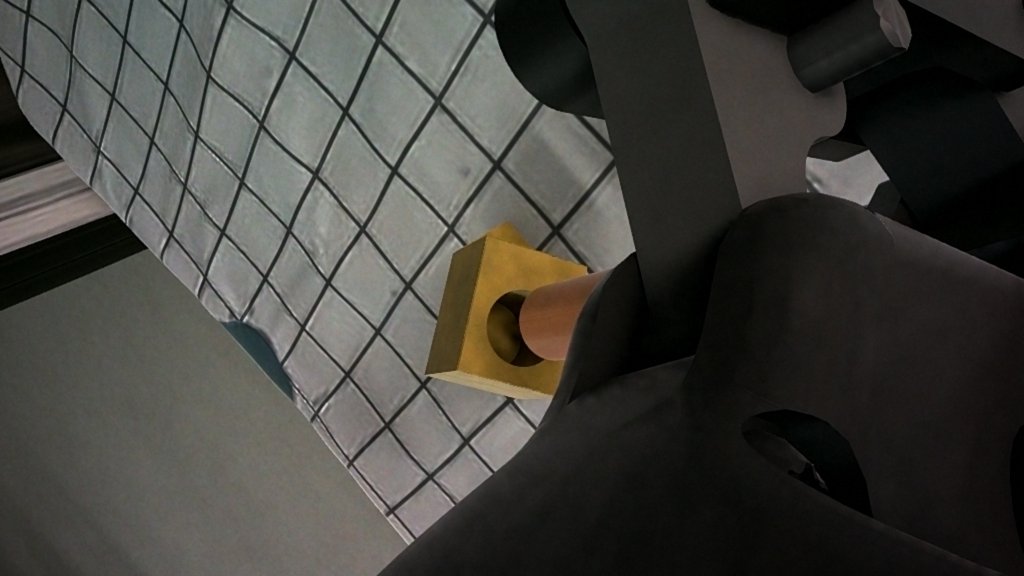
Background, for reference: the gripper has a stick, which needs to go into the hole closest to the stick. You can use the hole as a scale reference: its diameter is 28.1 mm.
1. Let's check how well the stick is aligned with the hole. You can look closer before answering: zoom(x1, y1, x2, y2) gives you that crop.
zoom(450, 270, 600, 420)
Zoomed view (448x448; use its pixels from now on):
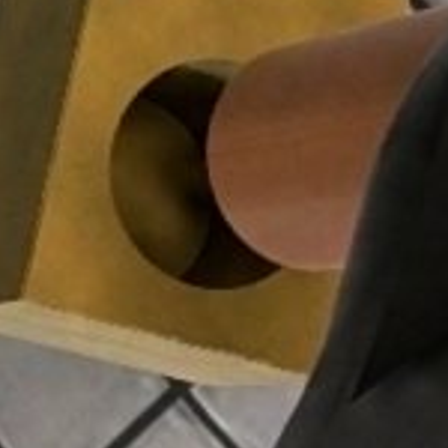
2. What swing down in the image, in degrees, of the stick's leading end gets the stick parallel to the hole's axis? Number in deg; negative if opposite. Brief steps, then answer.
Leading end at (308, 156)
10 mm back along its center line: (349, 149)
If it were straight, that would be at (345, 148)
The difference has a component of 2.6 px down in the image
At about 9.12 px/mm, that's 2.6 / 9.12 = 0.3 mm
Its rear end leans asin(0.3 / 10) = 2° that way, so its leading end points up in the image
Answer: 2
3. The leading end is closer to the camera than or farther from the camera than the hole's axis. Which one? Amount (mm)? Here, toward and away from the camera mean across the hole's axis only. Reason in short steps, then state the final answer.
Leading end at (308, 156), hole at (217, 173)
Gap along the axis ≈ 23.1 mm
Pushed straight in, it lands at (229, 174)
Its miss has a component of 11.3 px farther from the camera
Scale that way ≈ 7.59 px/mm
Offset = 11.3 / 7.59 = 1.5 mm
Answer: 1.5 mm farther
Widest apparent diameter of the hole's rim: 232 px
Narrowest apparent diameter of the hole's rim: 212 px
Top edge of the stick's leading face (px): (284, 45)
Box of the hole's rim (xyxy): [109, 58, 323, 289]
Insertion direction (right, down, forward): [-0.37, 0.13, 0.92]
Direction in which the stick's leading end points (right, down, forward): [-0.41, 0.11, 0.90]
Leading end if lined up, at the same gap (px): (295, 155)
